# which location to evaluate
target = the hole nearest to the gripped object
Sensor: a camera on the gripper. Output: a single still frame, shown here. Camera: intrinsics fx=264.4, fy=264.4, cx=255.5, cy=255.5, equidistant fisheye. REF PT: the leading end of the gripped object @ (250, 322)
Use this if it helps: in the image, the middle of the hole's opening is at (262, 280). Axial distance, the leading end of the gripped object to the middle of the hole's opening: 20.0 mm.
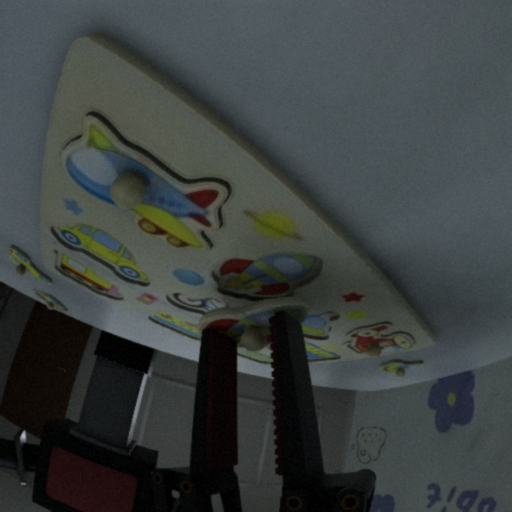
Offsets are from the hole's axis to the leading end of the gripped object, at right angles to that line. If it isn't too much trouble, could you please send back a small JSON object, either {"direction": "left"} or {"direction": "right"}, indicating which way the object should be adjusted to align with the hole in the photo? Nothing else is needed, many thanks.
{"direction": "right"}
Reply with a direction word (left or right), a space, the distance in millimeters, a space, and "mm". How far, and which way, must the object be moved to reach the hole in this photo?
right 2.6 mm
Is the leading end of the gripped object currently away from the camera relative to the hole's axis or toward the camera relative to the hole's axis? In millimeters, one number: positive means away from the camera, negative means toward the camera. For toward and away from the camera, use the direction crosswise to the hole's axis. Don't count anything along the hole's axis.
+12.2
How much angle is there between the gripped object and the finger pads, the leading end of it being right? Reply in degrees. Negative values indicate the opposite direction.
0
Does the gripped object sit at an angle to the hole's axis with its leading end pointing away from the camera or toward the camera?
Away
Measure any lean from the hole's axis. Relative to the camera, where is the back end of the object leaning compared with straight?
Toward the camera
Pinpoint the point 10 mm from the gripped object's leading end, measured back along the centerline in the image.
(249, 340)
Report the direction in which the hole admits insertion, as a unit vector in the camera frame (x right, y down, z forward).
[0.16, -0.82, 0.55]
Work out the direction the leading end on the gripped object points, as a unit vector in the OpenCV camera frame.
[0.00, -0.78, 0.63]
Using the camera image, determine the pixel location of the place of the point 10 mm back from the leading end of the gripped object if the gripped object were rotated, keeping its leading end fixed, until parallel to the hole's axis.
(246, 340)
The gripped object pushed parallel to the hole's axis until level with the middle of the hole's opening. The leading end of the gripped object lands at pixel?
(256, 289)
